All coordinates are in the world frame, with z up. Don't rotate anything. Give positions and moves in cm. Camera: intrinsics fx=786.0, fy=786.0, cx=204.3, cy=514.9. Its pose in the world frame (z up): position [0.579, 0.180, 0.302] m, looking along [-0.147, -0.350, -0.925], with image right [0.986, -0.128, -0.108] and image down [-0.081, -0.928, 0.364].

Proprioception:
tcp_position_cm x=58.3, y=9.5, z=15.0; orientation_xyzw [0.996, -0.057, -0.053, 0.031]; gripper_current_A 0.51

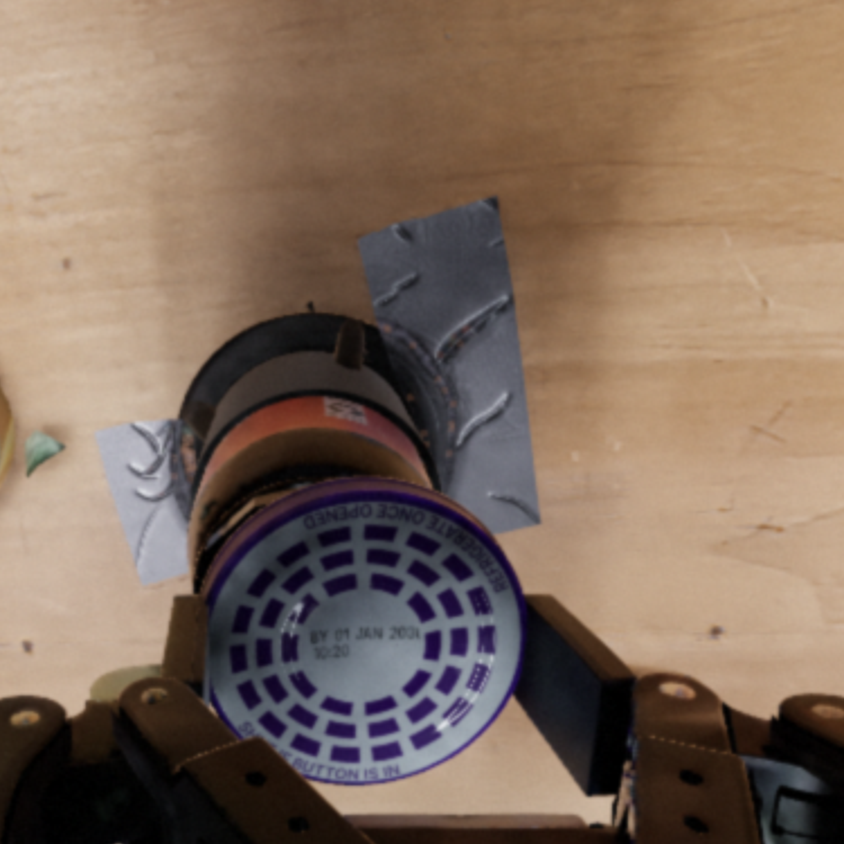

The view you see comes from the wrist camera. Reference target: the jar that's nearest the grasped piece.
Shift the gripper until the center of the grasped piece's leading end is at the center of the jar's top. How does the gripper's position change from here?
x=-0.8, y=-0.6, z=-2.0
